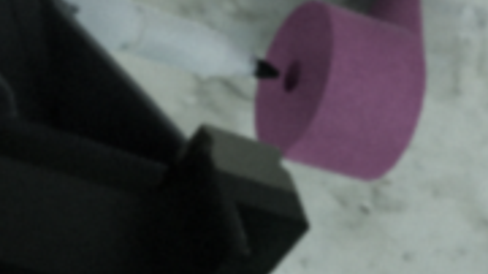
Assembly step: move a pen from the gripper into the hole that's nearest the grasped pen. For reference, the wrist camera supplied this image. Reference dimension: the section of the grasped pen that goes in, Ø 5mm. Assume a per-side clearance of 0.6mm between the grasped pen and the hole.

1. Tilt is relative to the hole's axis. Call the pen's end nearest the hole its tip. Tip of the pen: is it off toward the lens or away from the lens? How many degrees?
Away from the lens, 14°
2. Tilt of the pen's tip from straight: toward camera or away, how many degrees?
Away, 14°
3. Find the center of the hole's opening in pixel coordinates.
(292, 76)
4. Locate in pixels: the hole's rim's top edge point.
(297, 59)
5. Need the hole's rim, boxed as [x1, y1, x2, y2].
[283, 59, 300, 92]
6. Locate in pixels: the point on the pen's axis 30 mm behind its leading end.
(146, 33)
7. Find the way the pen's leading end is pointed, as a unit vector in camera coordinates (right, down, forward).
[0.70, 0.34, 0.63]
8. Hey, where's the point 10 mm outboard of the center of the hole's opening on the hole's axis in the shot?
(244, 61)
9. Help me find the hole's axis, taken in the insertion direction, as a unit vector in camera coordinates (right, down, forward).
[0.84, 0.33, 0.42]
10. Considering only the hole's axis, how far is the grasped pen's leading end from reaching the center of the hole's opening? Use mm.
2.7 mm
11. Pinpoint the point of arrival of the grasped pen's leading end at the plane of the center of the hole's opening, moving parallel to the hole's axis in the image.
(291, 78)
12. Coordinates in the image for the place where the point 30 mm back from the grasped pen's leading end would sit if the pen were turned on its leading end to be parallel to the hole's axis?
(128, 29)
